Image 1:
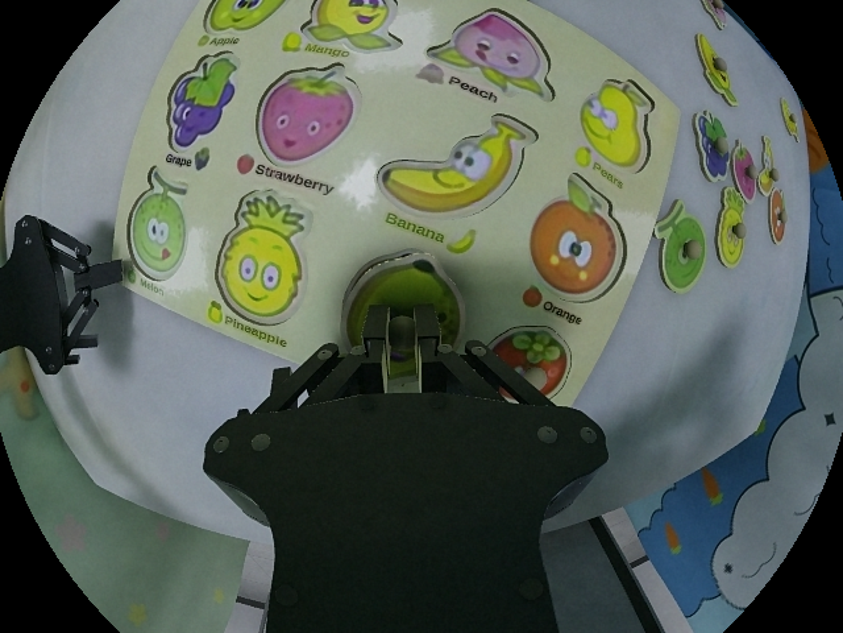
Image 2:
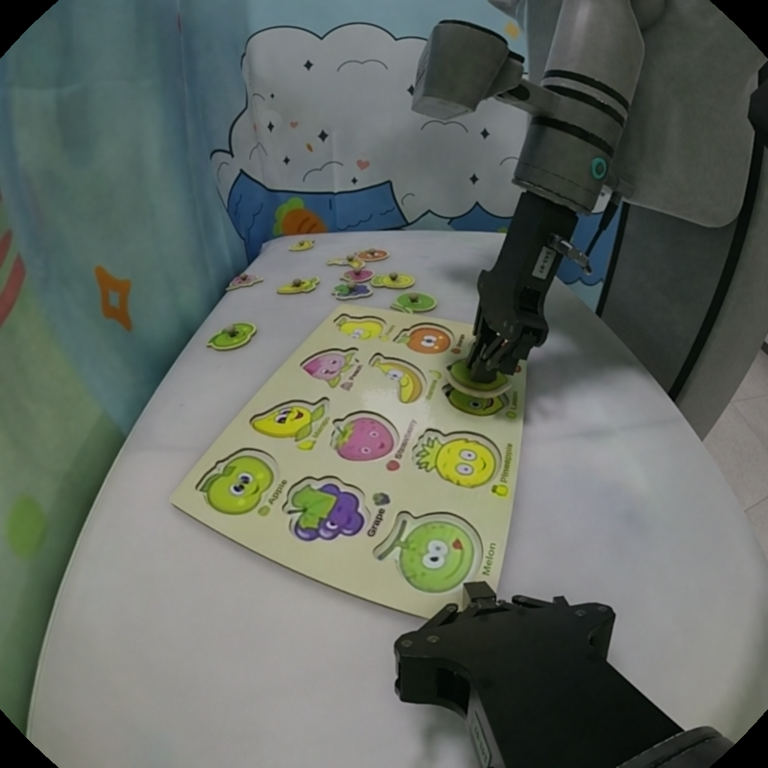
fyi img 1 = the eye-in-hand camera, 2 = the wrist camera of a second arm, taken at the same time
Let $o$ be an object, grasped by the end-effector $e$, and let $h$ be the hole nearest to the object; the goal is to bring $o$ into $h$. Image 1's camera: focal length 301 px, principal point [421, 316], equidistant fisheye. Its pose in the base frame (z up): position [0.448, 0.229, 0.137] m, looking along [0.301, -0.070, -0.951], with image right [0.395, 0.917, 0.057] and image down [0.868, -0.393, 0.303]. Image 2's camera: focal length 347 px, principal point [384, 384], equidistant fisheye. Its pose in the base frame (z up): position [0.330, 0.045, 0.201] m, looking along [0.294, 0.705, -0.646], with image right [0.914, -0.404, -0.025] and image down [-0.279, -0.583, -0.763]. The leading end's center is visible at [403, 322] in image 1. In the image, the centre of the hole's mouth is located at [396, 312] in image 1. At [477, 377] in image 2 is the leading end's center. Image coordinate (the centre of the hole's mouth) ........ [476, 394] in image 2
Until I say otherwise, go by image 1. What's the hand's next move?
Shift the object 2.9 mm left and 0.7 mm to the far side. Then slide it straight in.
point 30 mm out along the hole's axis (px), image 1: [394, 336]
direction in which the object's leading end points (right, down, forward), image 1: [-0.06, -0.33, 0.94]
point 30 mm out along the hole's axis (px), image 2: [481, 366]
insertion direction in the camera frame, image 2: [0.03, 0.76, 0.65]
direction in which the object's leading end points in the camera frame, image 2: [0.00, 0.76, 0.65]
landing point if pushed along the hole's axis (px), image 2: [474, 392]
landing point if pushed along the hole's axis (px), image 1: [403, 310]
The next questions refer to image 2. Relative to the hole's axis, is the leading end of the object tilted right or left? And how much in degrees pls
left, 1°
